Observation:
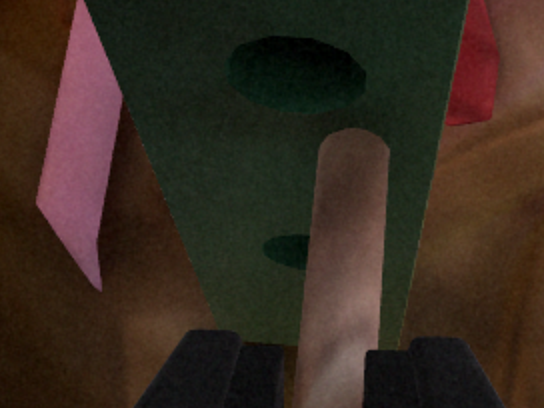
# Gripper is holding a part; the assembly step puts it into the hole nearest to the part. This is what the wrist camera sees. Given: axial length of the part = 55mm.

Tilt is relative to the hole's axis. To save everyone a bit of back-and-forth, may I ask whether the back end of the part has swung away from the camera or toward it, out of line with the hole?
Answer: Toward
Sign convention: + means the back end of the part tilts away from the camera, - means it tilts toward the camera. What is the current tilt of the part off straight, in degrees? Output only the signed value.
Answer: -15
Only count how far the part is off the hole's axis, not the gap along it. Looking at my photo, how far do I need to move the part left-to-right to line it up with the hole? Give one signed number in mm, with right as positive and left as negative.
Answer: -6.2 mm
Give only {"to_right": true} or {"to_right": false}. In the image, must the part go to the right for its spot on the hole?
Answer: {"to_right": false}
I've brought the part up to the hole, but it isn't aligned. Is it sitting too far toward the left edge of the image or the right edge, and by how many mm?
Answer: The right edge, 6.2 mm
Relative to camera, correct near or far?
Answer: Near
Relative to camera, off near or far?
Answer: Far
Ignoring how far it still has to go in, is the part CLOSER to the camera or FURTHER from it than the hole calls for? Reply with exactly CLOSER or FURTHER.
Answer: FURTHER
